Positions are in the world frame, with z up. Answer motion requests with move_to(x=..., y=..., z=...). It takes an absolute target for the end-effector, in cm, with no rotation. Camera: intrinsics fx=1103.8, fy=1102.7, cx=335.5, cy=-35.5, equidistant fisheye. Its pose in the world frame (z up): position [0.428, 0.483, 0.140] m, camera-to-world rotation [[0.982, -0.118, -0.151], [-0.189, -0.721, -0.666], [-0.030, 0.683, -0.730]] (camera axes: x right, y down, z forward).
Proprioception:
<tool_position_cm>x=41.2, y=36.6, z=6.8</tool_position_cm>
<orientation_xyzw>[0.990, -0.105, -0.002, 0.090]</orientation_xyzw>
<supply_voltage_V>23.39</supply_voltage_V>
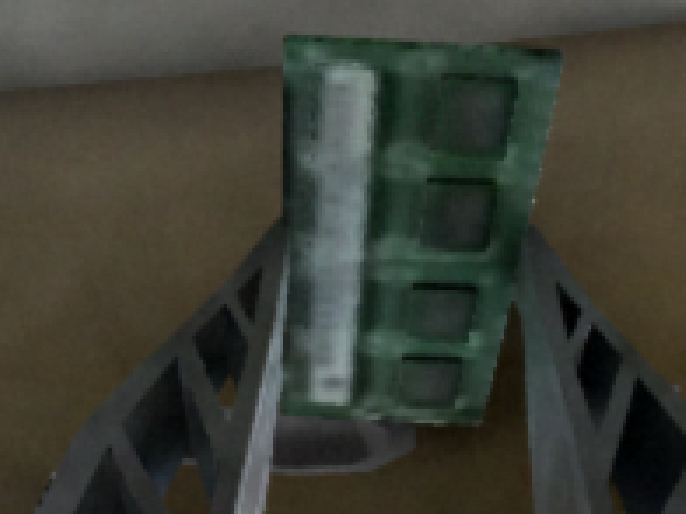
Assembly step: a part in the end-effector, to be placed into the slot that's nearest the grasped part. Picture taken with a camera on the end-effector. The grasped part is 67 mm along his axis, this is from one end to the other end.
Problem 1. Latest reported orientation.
[0.990, -0.105, -0.002, 0.090]
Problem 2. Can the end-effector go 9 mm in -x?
move_to(x=40.3, y=36.6, z=6.8)
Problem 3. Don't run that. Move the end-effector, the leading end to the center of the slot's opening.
move_to(x=39.5, y=36.0, z=6.8)
